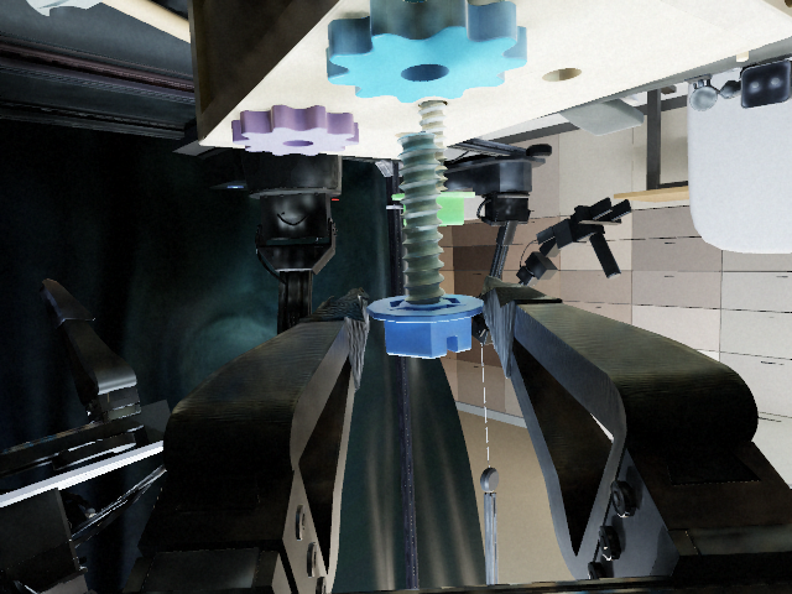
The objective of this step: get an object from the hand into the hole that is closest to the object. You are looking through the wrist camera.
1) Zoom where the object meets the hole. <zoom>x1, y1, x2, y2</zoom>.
<zoom>280, 20, 570, 310</zoom>
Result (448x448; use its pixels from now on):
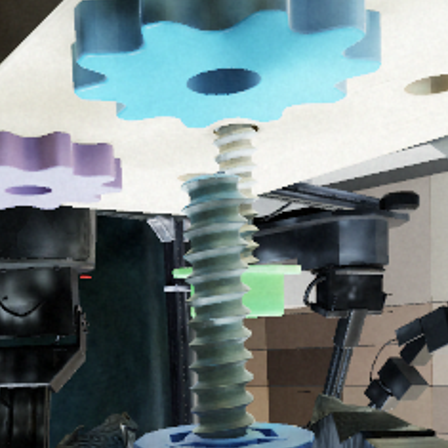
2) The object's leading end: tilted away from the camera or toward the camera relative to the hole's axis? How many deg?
Toward, 4°
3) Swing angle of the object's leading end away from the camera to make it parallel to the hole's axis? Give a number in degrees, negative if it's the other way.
4
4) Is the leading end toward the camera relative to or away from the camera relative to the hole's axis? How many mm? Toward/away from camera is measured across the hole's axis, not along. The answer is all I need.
Toward, 2.1 mm
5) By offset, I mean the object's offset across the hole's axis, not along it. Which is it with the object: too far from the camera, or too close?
Too close to the camera, 2.1 mm.
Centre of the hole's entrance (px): (223, 82)
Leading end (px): (210, 177)
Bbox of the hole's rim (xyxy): [186, 68, 261, 95]
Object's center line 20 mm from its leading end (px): (214, 292)
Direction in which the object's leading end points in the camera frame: [-0.05, -0.98, -0.17]
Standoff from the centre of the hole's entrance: 16.7 mm
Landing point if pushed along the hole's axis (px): (206, 79)
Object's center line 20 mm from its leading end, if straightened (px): (214, 292)
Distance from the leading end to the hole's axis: 3.7 mm
